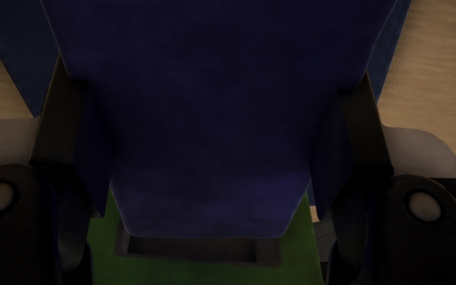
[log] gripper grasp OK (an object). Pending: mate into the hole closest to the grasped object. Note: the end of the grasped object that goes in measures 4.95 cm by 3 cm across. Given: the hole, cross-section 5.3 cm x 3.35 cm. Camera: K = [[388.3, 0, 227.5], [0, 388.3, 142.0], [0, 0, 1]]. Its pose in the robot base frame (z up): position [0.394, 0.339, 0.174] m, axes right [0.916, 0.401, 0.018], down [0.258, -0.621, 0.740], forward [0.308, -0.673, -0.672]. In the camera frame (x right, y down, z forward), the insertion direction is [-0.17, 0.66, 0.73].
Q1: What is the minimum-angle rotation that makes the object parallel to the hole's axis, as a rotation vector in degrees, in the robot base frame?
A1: [-7, -2, -6]

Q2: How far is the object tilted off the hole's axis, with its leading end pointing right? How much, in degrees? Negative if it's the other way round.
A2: 5

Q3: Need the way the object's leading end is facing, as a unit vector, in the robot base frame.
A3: [0.34, -0.93, -0.12]

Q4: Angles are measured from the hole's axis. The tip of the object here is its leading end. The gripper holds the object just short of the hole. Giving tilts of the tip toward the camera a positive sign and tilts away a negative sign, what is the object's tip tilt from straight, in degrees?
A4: -8°

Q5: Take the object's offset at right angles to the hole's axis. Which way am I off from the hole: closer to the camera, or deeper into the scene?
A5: Closer to the camera.

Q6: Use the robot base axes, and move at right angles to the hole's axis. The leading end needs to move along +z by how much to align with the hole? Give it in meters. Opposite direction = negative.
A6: -0.0019

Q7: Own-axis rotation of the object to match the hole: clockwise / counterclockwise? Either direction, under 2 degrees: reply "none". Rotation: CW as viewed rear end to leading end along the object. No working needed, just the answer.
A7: none

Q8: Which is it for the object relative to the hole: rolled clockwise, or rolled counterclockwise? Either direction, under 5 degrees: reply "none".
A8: none

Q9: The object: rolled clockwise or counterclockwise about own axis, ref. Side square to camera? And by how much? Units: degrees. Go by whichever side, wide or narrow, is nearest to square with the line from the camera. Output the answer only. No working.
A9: 2 degrees counterclockwise

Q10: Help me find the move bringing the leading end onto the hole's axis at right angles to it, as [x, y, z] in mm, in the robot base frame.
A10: [-0.1, 0.0, -1.9]

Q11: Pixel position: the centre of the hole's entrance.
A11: [201, 215]

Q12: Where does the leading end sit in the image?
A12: [206, 197]

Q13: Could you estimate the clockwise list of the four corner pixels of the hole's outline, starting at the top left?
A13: [134, 172], [268, 184], [276, 263], [119, 253]

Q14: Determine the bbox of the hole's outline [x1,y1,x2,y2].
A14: [119, 172, 276, 263]

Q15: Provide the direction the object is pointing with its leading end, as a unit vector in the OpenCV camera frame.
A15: [-0.07, 0.58, 0.81]

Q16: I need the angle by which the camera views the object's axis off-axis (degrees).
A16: 27

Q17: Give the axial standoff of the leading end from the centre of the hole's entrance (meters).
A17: 0.0145

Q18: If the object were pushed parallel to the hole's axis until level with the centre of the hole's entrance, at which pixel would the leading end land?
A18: [201, 220]

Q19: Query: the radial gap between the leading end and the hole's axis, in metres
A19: 0.0019
